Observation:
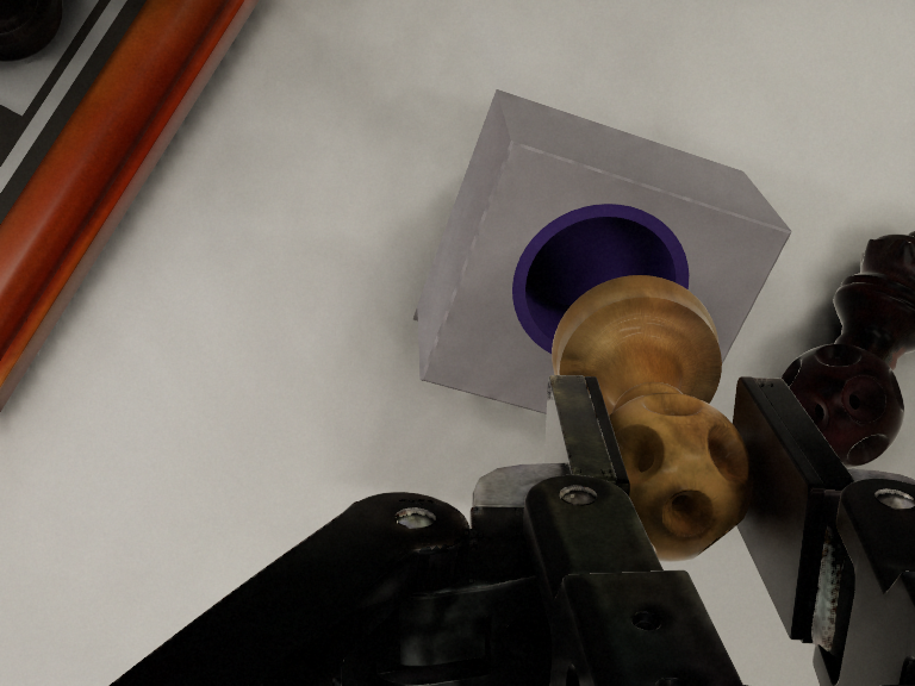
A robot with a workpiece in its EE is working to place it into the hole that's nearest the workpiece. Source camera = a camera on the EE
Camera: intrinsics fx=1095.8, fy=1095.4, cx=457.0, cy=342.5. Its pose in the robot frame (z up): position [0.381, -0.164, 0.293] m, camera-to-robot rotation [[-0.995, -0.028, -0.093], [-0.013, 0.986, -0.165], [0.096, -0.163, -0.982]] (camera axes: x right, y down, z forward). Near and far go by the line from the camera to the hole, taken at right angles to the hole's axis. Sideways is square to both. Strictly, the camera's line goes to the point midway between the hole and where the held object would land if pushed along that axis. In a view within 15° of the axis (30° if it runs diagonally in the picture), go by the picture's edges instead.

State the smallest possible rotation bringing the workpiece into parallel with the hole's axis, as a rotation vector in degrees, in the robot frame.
[-3, -3, 2]
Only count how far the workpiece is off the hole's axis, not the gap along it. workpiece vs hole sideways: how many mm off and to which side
1.7 mm, right
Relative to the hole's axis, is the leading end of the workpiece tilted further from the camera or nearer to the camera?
Further
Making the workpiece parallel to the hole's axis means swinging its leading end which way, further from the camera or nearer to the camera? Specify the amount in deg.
Nearer, 5 degrees
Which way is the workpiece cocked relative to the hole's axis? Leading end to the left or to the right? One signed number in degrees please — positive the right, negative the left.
2
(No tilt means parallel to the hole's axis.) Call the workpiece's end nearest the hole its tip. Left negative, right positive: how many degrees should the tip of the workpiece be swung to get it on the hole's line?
-2°
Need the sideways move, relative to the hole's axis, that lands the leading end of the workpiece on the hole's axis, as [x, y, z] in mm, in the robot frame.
[-0.4, 3.6, -2.8]
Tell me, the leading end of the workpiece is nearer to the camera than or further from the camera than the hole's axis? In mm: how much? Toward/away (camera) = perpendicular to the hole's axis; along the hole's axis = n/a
Nearer, 4.2 mm
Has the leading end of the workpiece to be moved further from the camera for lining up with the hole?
Yes
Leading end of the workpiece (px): (633, 349)
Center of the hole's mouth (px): (600, 287)
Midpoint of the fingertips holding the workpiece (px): (656, 439)
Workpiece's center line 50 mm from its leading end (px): (680, 499)
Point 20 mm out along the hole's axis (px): (617, 330)
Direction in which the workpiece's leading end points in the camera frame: [0.01, -0.42, 0.91]
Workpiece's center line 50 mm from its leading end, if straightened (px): (698, 517)
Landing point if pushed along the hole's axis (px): (601, 267)
